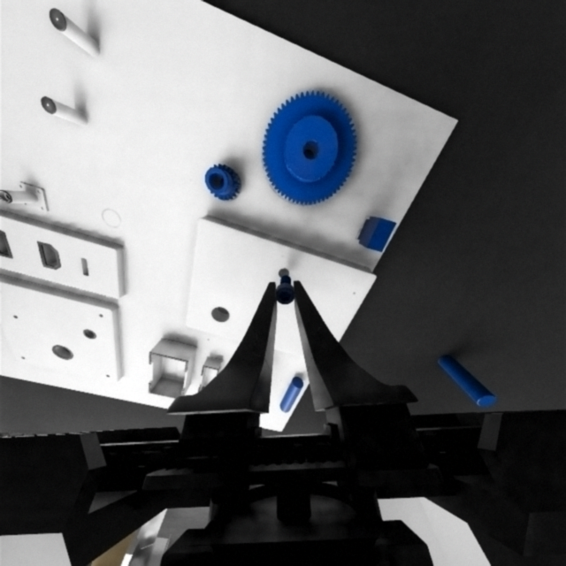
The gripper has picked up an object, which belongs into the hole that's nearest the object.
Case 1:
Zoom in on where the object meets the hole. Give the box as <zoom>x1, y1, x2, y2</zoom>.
<zoom>230, 240, 330, 340</zoom>
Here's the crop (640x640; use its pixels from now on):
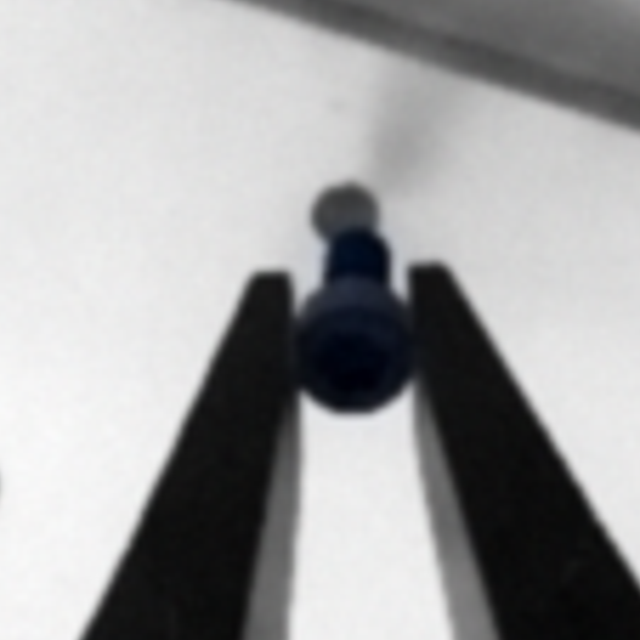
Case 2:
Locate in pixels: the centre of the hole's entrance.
(346, 216)
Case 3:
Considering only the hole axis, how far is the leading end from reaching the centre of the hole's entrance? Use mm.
8.5 mm
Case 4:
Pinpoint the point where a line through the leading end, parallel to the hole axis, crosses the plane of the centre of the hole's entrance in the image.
(358, 230)
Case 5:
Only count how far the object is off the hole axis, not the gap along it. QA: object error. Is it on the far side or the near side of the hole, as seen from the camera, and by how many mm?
Far side, 2.0 mm
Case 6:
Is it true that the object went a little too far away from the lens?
Yes
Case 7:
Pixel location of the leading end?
(358, 255)
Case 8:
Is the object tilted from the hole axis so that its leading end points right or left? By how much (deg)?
1° right
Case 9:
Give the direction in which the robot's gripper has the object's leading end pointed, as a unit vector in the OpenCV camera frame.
[0.04, -0.40, 0.91]
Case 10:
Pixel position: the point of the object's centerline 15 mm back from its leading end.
(355, 307)
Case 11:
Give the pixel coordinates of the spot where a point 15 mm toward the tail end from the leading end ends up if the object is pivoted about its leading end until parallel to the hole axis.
(358, 308)
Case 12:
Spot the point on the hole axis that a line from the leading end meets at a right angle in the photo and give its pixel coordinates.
(345, 241)
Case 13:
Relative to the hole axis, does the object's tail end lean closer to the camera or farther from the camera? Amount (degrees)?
0°
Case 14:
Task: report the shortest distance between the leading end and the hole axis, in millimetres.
2.5
